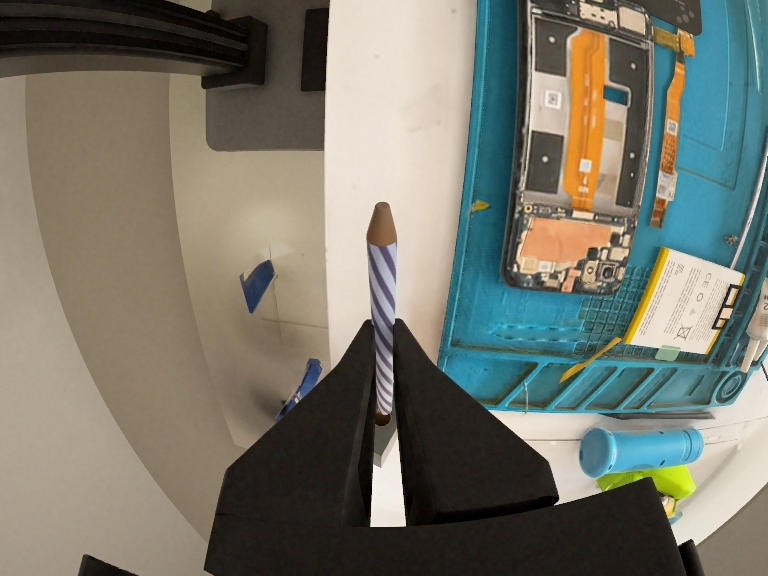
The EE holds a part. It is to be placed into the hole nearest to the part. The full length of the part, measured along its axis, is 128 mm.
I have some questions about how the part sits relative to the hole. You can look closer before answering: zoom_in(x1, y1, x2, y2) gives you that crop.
zoom_in(330, 350, 430, 450)
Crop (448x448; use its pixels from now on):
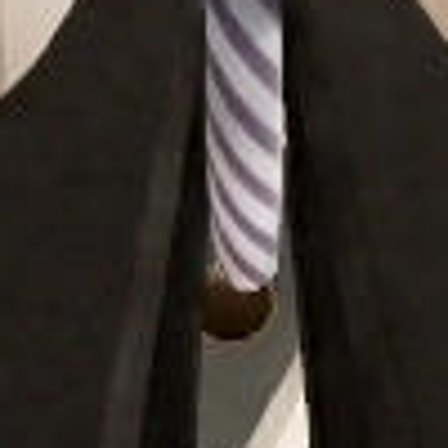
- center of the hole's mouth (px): (231, 302)
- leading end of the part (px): (246, 261)
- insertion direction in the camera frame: [-0.01, 0.62, 0.78]
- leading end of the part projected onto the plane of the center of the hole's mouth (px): (245, 273)
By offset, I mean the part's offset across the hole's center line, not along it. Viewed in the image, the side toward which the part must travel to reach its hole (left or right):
Left
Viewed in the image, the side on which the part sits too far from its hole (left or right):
Right
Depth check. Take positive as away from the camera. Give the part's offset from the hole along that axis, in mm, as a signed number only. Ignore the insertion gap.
+3.8
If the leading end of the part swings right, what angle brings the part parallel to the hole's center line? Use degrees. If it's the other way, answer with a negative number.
-1
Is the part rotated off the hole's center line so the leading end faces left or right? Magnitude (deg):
1° right
